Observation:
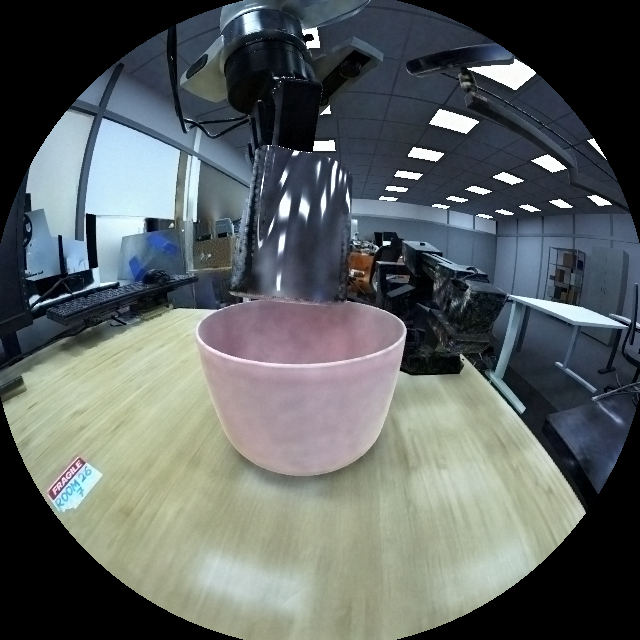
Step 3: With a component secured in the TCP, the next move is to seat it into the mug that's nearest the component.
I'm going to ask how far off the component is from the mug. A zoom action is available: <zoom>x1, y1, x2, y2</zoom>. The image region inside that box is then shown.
<zoom>120, 40, 510, 430</zoom>
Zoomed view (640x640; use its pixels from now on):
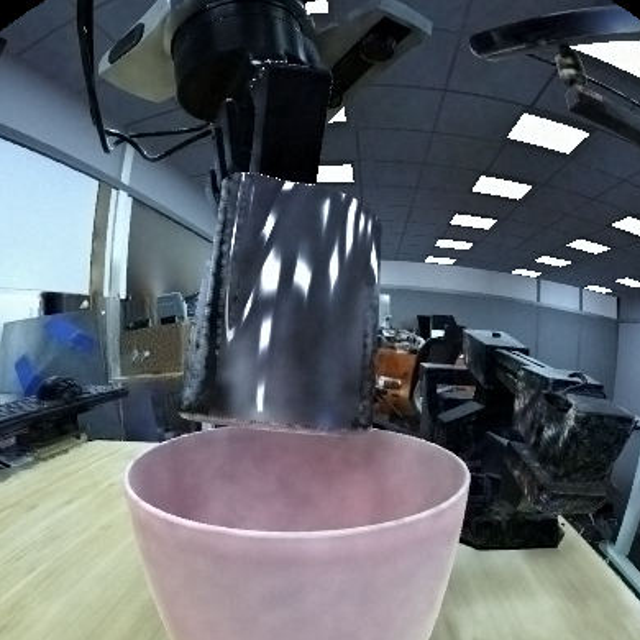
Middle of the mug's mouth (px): [296, 456]
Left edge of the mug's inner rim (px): [139, 458]
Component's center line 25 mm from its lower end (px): [281, 361]
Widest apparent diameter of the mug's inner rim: 337 px
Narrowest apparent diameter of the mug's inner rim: 111 px
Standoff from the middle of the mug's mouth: 10 mm
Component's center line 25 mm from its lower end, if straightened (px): [274, 360]
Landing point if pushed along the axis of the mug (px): [275, 448]
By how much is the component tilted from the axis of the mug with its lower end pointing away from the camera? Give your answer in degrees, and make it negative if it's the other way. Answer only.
-9
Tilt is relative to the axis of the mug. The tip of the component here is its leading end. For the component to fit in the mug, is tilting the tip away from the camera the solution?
Yes
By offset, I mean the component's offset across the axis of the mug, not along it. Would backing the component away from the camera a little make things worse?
Yes
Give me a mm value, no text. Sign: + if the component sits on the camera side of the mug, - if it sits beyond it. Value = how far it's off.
-11
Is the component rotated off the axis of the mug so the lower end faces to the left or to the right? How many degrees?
6 degrees left
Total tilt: 11 degrees
